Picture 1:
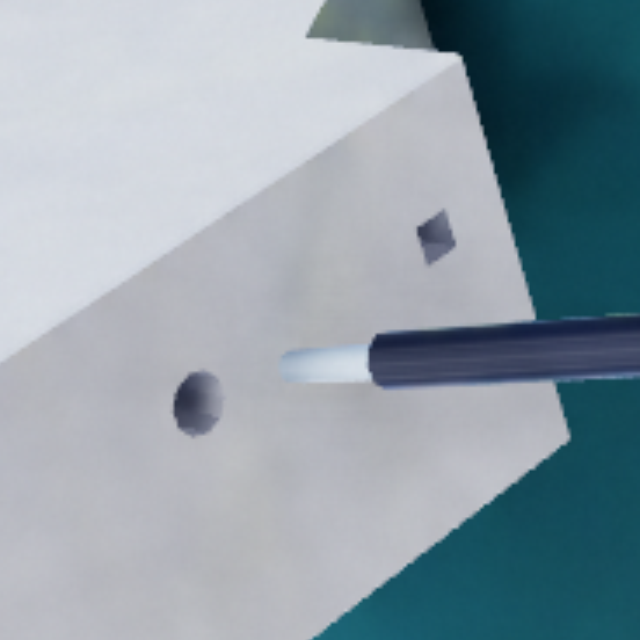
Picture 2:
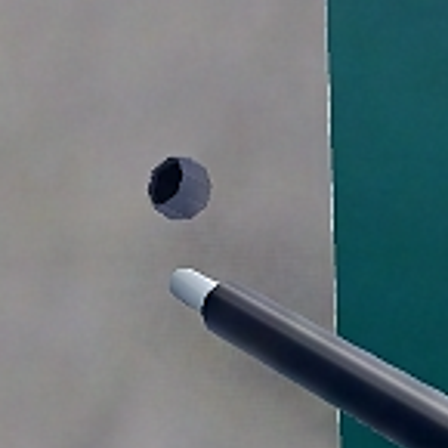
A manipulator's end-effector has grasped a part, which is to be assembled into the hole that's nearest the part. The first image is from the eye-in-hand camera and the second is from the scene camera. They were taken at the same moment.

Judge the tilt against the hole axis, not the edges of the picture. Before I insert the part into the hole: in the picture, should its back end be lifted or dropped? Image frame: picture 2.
Lifted
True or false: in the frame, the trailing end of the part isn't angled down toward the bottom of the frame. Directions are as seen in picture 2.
False
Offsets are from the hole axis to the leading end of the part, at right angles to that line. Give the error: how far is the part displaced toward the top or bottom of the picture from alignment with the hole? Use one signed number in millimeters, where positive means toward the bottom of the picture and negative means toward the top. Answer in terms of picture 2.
+7 mm
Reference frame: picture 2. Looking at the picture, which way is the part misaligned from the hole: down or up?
Down
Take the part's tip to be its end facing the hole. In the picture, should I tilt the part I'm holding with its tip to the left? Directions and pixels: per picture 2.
No
